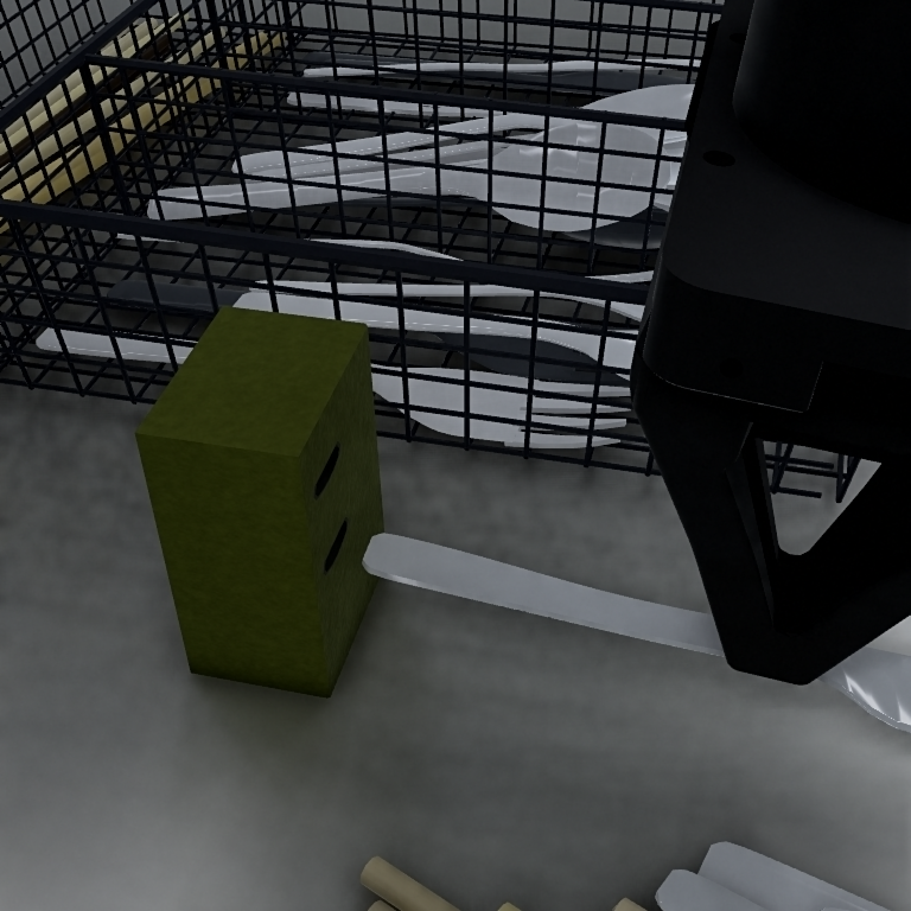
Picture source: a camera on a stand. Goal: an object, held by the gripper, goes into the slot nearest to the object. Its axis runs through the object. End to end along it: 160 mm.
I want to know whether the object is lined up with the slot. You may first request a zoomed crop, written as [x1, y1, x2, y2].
[260, 400, 570, 710]
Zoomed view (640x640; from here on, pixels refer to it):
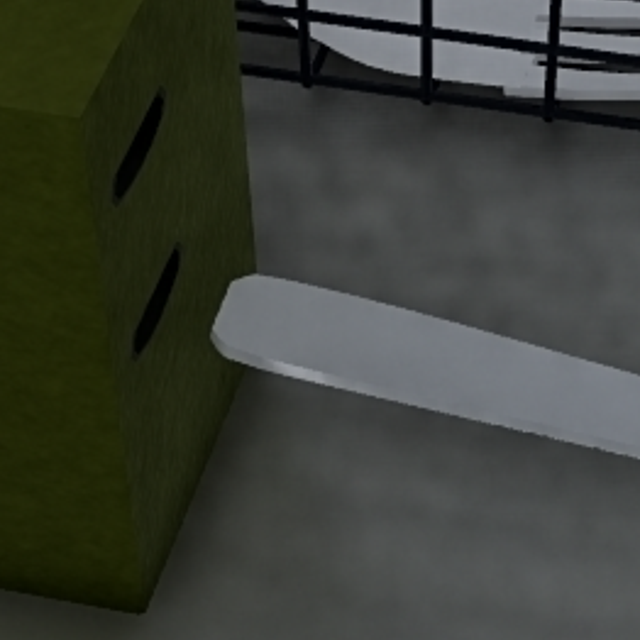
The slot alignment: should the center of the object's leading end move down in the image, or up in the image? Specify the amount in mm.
down, 0.4 mm
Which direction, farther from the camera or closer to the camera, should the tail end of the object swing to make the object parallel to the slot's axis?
closer
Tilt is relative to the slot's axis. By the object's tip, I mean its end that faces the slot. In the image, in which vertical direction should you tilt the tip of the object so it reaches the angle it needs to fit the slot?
Down
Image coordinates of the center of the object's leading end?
[221, 309]
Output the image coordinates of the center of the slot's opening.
[157, 303]
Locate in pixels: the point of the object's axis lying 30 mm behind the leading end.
[540, 388]
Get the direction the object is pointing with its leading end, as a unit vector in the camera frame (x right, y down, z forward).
[-0.96, -0.23, 0.14]
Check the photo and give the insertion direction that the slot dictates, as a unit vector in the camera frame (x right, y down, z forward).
[-0.97, -0.14, 0.20]
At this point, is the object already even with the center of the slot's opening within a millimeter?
no
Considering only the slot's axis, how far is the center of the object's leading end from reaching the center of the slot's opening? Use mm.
6.0 mm
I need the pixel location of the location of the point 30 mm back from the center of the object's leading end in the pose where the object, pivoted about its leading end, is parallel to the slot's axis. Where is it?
[543, 361]
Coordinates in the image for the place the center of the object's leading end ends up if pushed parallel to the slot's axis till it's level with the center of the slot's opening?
[158, 299]
